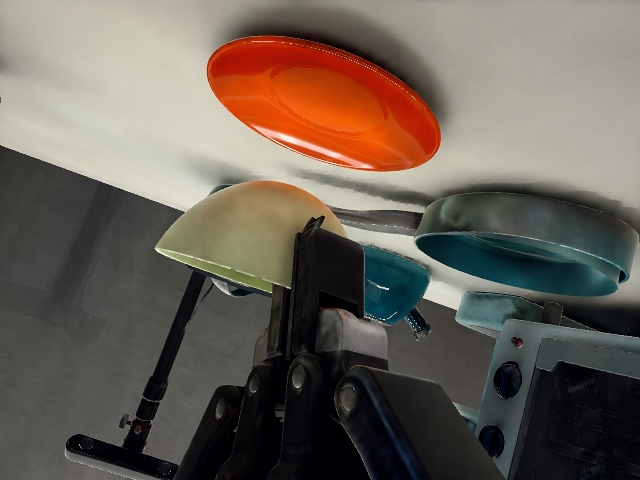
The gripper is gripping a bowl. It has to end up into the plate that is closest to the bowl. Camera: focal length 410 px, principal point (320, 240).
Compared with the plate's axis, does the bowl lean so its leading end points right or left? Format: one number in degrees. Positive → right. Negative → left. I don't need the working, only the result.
-1
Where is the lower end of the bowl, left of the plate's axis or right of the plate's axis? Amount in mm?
2.9 mm left
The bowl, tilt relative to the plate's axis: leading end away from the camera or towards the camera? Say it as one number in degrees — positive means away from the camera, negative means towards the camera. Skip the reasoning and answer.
+1
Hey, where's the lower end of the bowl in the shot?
(292, 191)
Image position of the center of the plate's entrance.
(325, 121)
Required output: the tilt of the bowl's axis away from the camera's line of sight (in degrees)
74
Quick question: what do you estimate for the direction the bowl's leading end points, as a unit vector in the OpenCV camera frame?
[0.30, -0.93, 0.19]
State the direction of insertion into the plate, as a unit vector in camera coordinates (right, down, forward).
[0.32, -0.93, 0.17]
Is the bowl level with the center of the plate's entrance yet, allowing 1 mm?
No
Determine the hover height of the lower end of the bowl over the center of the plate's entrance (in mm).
34.0
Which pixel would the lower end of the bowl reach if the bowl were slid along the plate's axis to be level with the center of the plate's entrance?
(318, 118)
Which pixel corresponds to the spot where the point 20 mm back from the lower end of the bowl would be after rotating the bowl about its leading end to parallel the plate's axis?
(276, 236)
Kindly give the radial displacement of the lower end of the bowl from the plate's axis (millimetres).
2.9
